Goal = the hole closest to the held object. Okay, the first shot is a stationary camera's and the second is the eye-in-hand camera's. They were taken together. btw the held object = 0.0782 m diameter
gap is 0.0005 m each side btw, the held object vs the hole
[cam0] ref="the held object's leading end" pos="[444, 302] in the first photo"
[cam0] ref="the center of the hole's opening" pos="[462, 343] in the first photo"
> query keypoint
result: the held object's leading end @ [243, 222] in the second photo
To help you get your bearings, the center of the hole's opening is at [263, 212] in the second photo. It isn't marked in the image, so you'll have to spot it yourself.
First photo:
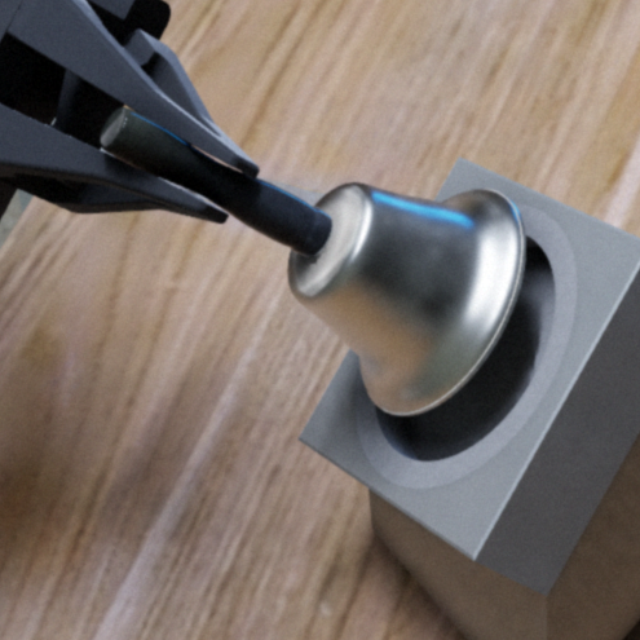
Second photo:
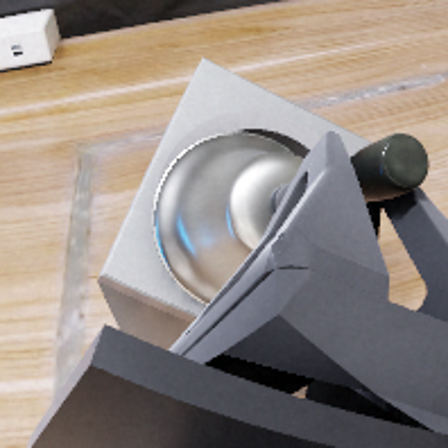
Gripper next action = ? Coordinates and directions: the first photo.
Tilt the held object's tail end 4° closer to the camera, pivoting on its leading end. Shift the held object 8.4 mm down in the image and 10.0 mm closer to the camera. Then slide it straight in.
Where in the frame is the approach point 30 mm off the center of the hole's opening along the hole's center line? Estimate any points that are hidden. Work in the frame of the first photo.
[393, 304]
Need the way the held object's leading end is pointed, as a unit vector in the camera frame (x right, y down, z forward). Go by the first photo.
[0.72, 0.40, 0.57]
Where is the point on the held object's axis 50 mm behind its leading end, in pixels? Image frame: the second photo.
[286, 206]
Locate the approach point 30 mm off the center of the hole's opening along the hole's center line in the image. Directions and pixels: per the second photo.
[288, 197]
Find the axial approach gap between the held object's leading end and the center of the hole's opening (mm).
6.7 mm
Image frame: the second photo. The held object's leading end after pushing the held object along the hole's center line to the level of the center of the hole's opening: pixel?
[239, 224]
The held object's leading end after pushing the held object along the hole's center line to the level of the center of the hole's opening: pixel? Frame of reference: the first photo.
[459, 311]
